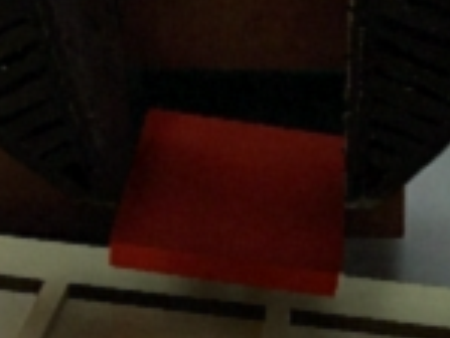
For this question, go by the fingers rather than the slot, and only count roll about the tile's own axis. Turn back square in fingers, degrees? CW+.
-10°
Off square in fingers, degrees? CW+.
+10°
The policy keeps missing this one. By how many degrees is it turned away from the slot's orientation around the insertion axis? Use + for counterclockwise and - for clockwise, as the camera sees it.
-10°
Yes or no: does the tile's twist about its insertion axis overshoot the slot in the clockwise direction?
Yes
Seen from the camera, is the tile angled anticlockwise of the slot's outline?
No
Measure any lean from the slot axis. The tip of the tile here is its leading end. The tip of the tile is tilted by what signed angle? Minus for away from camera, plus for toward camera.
+9°
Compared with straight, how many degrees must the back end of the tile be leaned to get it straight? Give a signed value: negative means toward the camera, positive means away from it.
-9°
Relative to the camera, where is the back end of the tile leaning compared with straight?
Away from the camera
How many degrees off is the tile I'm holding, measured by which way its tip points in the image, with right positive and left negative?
-4°
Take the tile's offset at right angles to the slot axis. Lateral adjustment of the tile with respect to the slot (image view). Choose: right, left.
Left
